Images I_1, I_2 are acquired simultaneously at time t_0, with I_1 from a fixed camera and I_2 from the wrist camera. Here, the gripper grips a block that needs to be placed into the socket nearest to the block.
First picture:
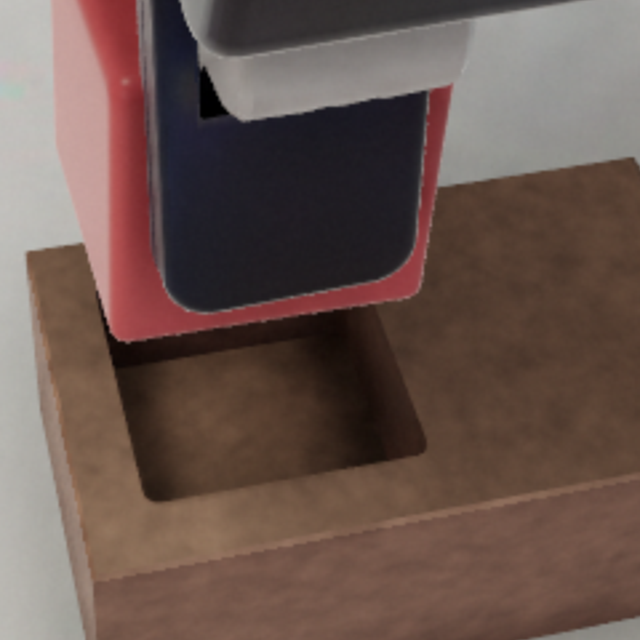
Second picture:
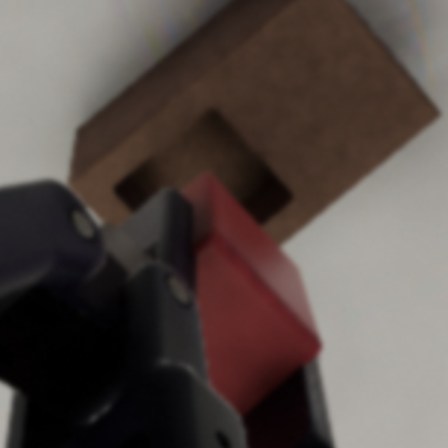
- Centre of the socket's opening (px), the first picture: (255, 365)
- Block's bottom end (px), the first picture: (229, 221)
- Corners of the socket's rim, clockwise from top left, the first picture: (93, 284), (351, 243), (431, 453), (145, 505)
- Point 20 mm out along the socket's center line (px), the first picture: (262, 238)
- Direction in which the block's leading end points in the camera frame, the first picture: [-0.04, 0.75, 0.66]
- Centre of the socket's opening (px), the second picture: (204, 193)
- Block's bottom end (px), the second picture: (200, 266)
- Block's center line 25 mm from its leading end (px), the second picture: (206, 335)
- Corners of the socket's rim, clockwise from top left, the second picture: (110, 189), (212, 104), (296, 197), (195, 279)
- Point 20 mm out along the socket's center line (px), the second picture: (210, 241)
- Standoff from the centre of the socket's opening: 0.024 m
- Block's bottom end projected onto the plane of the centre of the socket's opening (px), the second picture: (194, 205)
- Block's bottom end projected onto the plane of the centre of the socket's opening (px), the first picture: (224, 376)
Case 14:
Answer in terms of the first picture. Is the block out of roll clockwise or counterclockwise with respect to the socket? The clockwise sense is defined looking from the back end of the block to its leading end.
Counterclockwise
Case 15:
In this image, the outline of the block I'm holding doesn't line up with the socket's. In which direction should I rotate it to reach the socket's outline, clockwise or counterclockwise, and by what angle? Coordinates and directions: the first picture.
Clockwise, 2°.
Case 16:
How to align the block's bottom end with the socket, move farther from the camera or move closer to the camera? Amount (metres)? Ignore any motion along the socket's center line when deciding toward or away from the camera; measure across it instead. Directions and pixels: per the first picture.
Farther, 0.002 m
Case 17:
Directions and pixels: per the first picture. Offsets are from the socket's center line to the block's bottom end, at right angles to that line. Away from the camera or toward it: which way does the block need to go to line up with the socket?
away
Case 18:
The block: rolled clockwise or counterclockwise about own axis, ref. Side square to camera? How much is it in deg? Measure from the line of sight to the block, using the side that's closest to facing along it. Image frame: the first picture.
Counterclockwise, 17 degrees
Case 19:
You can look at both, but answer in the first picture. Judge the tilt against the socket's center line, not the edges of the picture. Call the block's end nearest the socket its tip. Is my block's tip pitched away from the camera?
No.
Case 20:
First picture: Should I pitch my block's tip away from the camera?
Yes.
